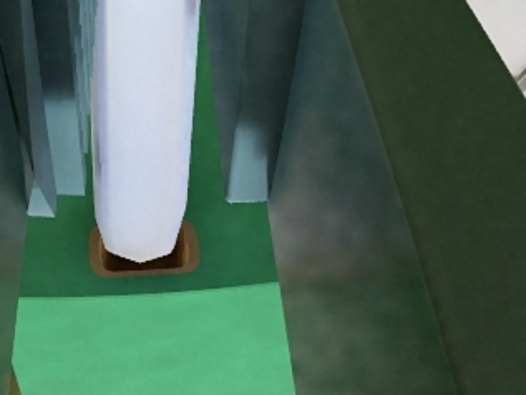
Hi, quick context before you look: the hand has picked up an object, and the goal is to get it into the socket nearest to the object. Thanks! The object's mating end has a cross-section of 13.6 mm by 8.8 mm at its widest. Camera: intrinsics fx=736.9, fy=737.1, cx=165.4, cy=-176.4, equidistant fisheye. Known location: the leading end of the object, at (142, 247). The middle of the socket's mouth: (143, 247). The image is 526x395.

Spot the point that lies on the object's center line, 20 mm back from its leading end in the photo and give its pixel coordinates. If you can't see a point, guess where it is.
(142, 162)
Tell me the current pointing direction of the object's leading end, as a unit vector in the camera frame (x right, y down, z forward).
[-0.03, 0.95, 0.31]
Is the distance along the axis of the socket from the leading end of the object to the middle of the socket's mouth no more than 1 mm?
yes
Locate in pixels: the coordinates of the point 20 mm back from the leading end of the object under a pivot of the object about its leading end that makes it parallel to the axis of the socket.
(140, 164)
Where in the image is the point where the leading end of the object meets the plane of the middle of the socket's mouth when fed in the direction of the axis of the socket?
(142, 250)
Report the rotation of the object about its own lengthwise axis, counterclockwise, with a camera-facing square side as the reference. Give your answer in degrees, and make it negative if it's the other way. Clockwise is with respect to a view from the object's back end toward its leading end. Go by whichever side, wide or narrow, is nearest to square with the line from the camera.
6
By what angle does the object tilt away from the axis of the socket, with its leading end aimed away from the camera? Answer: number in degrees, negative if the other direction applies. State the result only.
-1
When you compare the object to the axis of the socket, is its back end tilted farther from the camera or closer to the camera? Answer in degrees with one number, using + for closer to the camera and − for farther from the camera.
-1
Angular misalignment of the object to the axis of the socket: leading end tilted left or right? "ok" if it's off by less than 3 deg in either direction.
ok
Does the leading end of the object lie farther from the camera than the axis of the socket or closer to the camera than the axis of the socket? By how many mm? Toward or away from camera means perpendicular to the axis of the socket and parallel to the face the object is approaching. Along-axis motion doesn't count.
0.5 mm closer
